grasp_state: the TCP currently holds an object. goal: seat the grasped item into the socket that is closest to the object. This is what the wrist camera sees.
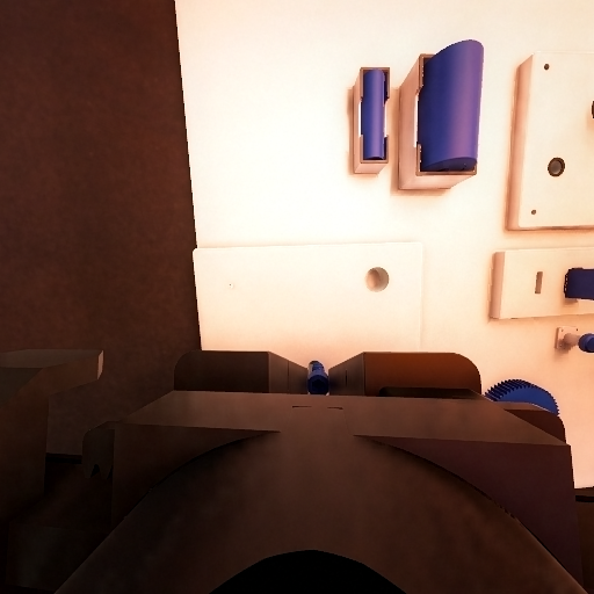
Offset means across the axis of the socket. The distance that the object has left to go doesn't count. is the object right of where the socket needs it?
yes
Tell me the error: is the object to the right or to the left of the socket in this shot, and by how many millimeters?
To the right, 2 millimeters
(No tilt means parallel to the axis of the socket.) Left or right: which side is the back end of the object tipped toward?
Left
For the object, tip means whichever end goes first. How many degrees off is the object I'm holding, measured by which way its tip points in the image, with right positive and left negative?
6°
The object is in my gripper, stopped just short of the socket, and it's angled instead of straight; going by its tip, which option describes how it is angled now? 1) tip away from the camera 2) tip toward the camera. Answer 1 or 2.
1
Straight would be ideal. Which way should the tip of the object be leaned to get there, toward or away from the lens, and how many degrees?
Toward the lens, 9°
